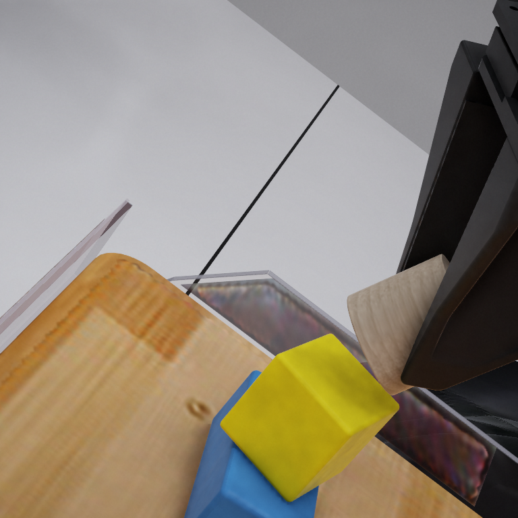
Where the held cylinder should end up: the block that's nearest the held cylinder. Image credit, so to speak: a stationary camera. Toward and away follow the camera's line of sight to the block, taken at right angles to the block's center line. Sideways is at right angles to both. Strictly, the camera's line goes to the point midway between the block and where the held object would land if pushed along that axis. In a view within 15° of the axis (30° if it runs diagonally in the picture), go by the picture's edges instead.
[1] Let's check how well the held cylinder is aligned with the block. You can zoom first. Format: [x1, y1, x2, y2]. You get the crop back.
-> [240, 250, 490, 500]
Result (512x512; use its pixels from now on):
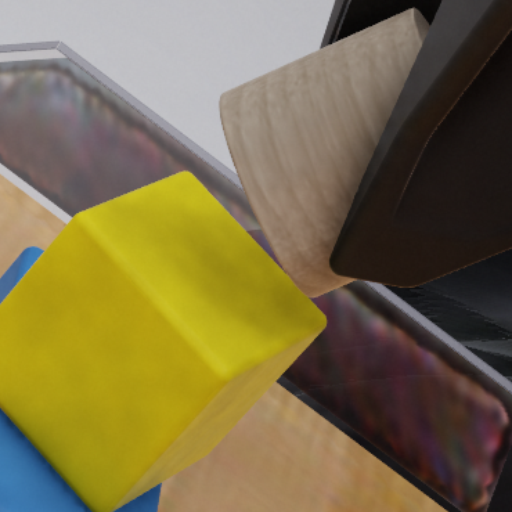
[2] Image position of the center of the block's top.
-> (208, 266)
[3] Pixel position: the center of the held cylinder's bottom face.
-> (267, 195)
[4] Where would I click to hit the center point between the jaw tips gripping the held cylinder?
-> (354, 198)
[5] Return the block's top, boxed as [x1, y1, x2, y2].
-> [75, 164, 334, 378]
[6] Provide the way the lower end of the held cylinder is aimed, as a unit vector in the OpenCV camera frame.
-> [-0.89, 0.41, 0.22]
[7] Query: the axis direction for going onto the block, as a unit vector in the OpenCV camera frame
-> [-0.55, 0.70, 0.45]
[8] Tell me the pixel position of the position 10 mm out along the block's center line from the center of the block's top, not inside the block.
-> (250, 218)
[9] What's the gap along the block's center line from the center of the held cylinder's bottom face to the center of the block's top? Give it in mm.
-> 14.0 mm
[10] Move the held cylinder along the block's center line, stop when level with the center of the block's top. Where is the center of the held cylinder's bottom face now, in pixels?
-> (207, 262)
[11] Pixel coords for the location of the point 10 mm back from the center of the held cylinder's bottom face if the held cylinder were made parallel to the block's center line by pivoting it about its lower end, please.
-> (310, 145)
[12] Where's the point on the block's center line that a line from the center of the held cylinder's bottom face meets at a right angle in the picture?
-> (267, 198)
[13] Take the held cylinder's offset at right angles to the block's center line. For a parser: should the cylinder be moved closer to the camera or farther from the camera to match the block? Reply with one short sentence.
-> It should be moved closer to the camera.
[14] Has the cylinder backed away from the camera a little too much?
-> Yes
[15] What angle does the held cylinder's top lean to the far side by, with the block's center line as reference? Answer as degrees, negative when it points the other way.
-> 16
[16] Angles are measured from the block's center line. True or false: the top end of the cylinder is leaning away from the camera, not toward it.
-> True
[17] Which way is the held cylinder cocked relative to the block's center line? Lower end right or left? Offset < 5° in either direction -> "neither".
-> left
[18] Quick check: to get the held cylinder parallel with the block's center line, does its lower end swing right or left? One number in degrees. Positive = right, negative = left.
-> 25
